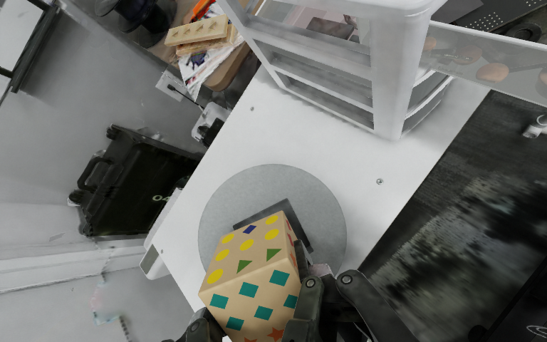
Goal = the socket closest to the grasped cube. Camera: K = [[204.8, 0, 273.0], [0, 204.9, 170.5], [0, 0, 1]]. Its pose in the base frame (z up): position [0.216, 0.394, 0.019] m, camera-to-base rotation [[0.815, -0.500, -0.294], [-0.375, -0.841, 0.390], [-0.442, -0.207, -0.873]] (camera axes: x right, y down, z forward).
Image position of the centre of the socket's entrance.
(273, 238)

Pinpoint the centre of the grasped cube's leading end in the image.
(266, 249)

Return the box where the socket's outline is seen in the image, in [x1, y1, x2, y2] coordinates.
[231, 197, 314, 279]

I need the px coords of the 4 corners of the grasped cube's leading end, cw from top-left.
(220, 235), (282, 209), (309, 262), (251, 285)

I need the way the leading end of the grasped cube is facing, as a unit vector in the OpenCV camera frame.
[-0.01, -0.28, 0.96]

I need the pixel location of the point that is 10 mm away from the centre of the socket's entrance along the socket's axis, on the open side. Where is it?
(274, 242)

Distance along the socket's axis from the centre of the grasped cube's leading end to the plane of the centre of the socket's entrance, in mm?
Unclear at this size: roughly 21 to 43 mm. A closer look would settle it.

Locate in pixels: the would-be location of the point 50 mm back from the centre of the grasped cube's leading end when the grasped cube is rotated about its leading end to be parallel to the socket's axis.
(266, 282)

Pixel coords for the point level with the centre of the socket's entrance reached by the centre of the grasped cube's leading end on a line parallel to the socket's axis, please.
(265, 238)

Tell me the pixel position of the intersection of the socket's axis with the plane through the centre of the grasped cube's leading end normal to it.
(274, 249)

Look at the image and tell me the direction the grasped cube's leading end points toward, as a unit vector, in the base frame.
[-0.15, 0.61, -0.77]

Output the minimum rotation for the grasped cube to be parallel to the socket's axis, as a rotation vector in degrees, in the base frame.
[-11, 7, 8]

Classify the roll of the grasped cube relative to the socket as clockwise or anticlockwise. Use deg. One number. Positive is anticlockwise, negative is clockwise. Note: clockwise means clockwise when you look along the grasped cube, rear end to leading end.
-1

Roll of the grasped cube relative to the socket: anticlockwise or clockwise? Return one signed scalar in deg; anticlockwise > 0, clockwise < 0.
-1

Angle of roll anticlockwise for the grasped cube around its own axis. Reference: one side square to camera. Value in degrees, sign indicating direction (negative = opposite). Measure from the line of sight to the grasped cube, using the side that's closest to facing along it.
28

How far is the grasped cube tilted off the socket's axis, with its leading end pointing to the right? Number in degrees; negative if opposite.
3

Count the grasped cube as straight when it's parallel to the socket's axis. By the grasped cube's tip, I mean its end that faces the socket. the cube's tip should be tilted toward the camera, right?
no

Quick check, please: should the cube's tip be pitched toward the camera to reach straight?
No

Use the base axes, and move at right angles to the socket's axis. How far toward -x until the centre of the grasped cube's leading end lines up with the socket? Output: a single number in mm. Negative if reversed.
-6.2

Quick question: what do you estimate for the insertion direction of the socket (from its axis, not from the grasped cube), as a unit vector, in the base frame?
[-0.32, 0.43, -0.85]
